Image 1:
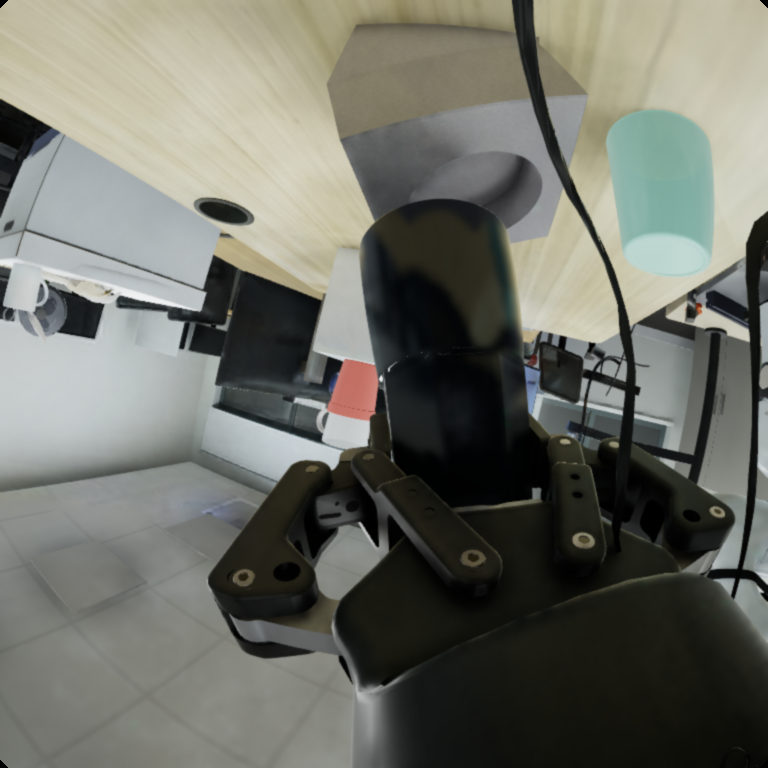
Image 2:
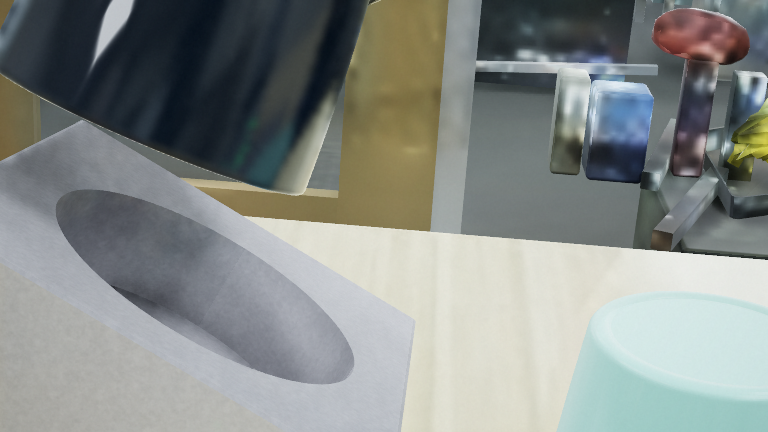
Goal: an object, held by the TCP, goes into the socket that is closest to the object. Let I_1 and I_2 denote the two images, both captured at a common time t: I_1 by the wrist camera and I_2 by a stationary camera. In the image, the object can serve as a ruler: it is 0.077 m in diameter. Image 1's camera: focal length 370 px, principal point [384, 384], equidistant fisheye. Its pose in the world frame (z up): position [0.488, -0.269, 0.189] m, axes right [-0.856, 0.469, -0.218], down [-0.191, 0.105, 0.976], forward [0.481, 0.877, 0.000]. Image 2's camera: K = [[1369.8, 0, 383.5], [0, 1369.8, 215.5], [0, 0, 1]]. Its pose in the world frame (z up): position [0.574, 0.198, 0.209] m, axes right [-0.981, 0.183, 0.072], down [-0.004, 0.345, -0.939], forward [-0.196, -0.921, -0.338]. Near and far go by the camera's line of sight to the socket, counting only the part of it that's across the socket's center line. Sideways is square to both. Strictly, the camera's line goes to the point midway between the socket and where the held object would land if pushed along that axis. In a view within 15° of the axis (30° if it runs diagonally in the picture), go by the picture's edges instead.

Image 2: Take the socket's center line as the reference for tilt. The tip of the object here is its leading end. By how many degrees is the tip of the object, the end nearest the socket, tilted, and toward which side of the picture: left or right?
7° to the right

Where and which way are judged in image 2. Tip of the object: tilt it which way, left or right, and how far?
7° to the left

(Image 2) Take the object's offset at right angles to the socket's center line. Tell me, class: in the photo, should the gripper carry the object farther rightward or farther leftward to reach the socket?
It should carry it farther rightward.

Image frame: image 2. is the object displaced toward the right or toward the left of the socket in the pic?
toward the left

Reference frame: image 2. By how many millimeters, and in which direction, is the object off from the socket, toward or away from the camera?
2 mm away from the camera

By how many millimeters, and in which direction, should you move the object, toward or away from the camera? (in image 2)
2 mm toward the camera

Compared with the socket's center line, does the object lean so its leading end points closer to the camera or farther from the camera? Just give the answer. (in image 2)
closer

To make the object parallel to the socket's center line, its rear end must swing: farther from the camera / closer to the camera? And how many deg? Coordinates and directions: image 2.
closer, 8°

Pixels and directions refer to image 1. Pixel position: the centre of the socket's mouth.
[476, 203]

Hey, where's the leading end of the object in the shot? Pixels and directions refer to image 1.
[434, 251]

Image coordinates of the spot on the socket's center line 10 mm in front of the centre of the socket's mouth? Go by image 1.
[482, 217]

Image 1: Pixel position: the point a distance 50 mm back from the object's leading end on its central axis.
[447, 339]

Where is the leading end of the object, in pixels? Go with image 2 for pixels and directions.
[148, 127]

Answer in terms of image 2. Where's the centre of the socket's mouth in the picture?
[209, 282]

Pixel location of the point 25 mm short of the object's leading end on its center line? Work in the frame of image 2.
[191, 26]

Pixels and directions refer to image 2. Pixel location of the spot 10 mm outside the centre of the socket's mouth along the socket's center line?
[231, 246]

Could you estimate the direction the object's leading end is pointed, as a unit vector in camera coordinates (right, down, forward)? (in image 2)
[-0.41, 0.91, 0.09]

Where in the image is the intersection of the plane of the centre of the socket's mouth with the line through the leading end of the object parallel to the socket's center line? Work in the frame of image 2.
[98, 215]

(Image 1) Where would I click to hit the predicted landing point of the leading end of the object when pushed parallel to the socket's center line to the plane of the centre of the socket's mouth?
[422, 216]
